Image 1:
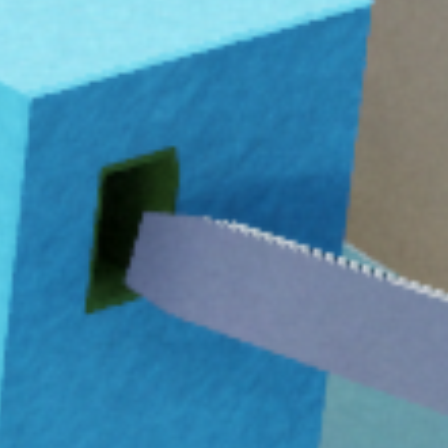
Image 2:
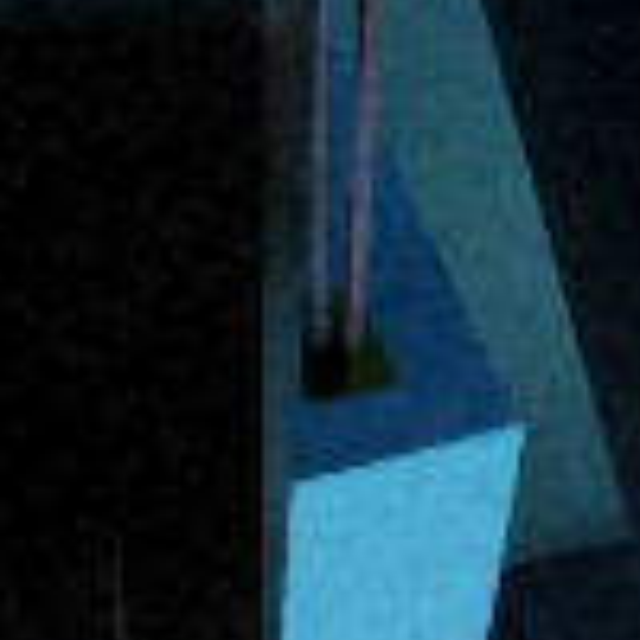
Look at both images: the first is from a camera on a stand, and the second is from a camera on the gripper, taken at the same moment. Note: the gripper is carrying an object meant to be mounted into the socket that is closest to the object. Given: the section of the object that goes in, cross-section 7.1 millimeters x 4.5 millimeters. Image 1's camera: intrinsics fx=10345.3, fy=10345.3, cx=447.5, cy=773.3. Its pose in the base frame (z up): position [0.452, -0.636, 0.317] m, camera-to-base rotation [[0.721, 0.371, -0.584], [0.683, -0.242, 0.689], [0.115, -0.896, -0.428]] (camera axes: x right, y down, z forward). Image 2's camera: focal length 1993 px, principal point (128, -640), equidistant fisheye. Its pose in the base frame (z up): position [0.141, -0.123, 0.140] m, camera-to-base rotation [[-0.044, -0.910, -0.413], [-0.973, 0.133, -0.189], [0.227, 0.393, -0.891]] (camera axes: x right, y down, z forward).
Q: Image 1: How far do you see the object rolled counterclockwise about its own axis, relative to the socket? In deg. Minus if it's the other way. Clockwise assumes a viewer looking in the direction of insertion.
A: -19
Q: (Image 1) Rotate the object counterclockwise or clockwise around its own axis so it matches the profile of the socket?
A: Counterclockwise
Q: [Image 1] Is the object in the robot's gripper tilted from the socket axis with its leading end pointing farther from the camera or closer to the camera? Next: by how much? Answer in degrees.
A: 1 degree farther
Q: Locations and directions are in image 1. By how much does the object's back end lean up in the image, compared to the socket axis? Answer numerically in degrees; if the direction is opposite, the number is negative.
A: 5
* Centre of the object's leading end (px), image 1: (153, 251)
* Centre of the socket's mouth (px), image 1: (133, 229)
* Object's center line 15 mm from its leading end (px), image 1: (315, 309)
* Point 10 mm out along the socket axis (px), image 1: (237, 279)
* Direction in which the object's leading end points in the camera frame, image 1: [-0.74, -0.29, 0.60]
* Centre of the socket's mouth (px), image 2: (330, 345)
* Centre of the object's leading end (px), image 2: (335, 320)
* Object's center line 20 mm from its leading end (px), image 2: (343, 171)
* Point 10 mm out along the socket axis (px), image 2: (333, 268)
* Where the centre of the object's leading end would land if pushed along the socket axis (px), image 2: (334, 338)
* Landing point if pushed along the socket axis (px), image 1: (127, 238)
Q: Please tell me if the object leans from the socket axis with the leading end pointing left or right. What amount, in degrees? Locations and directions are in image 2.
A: 0 degrees
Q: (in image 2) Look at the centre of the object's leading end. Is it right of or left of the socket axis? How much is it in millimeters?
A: 0 mm
